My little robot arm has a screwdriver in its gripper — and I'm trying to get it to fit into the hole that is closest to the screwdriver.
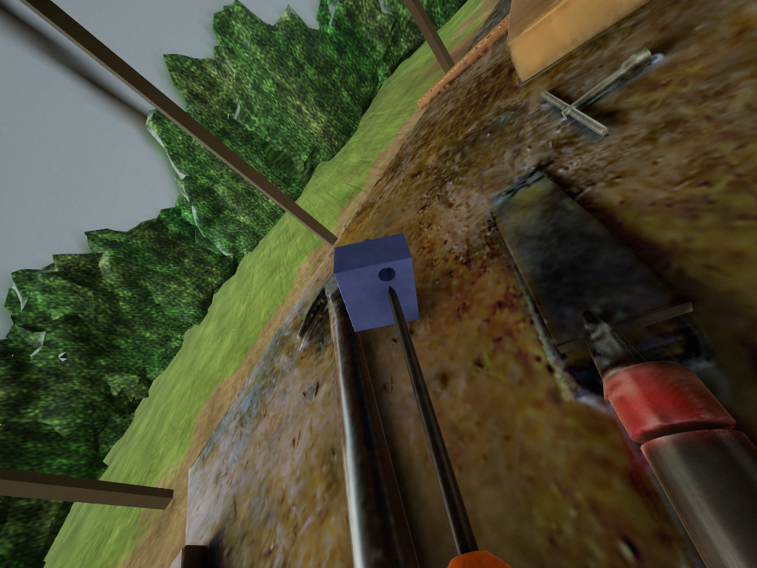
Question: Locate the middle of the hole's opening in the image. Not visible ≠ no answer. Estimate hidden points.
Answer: (387, 274)

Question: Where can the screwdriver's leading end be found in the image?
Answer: (390, 286)

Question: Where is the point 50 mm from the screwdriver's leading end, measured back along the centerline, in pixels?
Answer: (406, 343)

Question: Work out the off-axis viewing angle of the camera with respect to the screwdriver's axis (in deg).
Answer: 35 degrees

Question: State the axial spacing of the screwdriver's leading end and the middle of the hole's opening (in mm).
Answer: 9.2 mm

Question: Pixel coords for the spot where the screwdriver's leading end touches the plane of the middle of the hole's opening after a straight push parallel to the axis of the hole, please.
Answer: (388, 278)

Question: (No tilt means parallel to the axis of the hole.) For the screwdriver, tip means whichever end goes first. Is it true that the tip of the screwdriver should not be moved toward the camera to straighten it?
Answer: No

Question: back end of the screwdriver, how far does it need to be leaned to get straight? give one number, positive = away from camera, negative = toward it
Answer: +6°

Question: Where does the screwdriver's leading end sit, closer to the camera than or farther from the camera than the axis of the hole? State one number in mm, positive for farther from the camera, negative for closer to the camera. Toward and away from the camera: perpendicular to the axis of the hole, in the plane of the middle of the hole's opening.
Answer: 3.0

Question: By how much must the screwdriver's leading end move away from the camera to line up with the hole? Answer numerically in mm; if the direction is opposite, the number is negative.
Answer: -3.0

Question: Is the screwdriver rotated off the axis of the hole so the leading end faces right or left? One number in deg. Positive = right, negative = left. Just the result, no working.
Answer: -2

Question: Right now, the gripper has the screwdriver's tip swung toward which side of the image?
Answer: Left

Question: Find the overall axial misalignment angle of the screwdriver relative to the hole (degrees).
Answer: 7 degrees
